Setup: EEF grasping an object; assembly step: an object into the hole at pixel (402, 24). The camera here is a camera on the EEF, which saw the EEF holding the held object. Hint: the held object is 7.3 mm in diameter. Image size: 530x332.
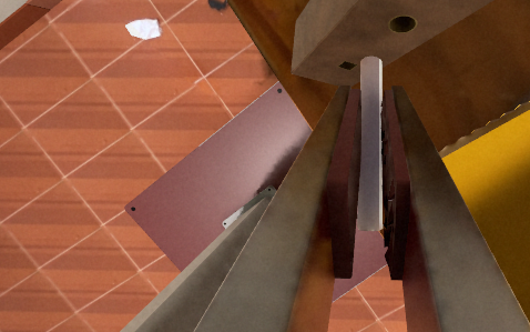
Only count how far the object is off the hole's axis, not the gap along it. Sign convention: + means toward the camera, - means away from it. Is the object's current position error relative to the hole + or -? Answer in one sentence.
The error is -.

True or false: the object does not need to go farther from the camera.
True

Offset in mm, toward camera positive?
-7.5 mm

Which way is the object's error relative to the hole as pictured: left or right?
Left

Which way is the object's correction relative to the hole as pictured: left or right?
Right

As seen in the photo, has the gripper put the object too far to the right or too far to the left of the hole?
It has put it too far to the left.
